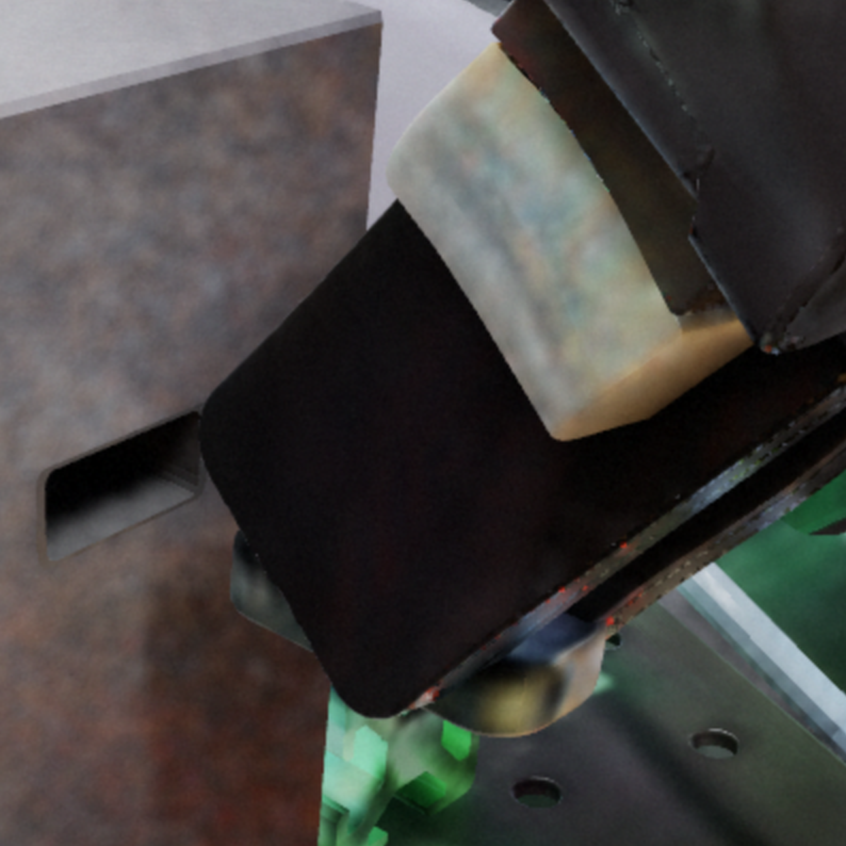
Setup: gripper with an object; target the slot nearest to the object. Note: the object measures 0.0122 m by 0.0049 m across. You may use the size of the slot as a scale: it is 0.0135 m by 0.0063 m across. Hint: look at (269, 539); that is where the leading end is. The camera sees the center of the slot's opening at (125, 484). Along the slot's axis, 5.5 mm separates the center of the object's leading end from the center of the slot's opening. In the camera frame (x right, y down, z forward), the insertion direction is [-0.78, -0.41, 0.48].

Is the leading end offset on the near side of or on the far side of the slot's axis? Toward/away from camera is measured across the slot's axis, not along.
far side
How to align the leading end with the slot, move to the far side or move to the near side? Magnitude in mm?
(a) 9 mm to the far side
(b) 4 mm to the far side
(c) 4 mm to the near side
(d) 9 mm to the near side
d
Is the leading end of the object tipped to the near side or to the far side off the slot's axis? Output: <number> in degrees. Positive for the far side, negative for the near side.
1
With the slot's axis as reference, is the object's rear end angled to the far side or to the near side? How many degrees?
near side, 1°
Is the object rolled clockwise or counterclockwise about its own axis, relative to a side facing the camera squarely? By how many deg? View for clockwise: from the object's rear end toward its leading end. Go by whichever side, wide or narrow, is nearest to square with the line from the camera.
counterclockwise, 34°
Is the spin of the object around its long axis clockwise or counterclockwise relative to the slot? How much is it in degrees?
clockwise, 3°
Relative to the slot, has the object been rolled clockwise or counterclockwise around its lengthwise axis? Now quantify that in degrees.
clockwise, 3°
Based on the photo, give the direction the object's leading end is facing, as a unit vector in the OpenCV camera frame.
[-0.77, -0.40, 0.49]
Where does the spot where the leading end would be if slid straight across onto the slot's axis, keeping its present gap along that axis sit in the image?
(189, 516)
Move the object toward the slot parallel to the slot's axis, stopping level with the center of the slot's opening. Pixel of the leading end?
(207, 508)
